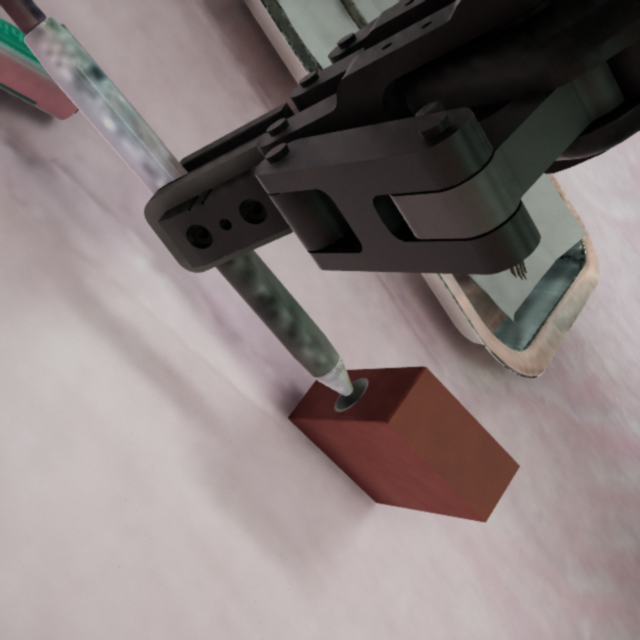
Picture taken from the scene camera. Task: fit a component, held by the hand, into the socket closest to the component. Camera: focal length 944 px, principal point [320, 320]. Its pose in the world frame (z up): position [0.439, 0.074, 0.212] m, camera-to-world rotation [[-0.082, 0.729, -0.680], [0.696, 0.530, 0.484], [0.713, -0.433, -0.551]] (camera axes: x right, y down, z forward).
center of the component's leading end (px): [349, 392]
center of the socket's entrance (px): [351, 394]
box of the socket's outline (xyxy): [336, 379, 366, 409]
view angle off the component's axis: 65°
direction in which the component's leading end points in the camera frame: [0.60, 0.72, 0.35]
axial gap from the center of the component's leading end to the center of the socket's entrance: 3 mm
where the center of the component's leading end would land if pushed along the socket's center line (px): [357, 400]
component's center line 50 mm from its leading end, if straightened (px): [223, 266]
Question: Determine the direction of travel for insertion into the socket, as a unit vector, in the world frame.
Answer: [0.22, 0.98, 0.00]
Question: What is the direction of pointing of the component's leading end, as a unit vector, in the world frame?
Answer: [0.23, 0.97, -0.08]
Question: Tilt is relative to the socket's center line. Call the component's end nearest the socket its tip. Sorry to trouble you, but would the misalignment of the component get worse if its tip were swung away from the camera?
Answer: Yes
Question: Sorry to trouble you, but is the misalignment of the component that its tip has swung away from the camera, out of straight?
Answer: Yes
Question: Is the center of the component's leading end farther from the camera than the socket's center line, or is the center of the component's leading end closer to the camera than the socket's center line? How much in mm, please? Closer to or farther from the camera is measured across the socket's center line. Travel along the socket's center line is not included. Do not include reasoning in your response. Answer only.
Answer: closer, 6 mm
